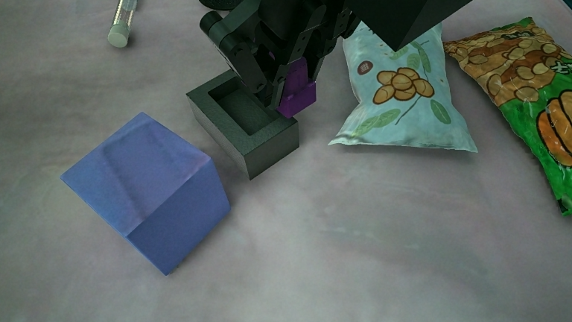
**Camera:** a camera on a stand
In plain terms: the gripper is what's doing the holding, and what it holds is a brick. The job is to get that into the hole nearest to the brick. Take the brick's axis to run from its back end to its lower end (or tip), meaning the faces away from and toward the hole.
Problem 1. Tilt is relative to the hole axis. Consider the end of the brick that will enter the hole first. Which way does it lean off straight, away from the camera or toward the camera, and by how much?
Toward the camera, 5°
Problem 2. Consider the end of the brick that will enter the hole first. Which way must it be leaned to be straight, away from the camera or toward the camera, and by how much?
Away from the camera, 5°
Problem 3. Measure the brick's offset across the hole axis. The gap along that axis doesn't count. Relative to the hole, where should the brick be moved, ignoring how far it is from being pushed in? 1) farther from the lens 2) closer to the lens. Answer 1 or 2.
2
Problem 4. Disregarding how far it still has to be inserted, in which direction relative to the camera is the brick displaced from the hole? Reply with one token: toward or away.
away
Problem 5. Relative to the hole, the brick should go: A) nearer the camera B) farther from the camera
A
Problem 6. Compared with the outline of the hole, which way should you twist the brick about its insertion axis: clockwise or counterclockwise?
Twist it clockwise.
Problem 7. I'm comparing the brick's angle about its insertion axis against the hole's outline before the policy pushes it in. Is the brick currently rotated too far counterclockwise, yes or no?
Yes.
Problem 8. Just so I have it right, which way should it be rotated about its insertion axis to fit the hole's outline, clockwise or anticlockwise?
Clockwise
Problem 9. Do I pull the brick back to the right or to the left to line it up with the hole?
left
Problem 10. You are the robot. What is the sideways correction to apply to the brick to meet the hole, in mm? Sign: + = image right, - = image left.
-30.4 mm
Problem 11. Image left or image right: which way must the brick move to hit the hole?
Image left
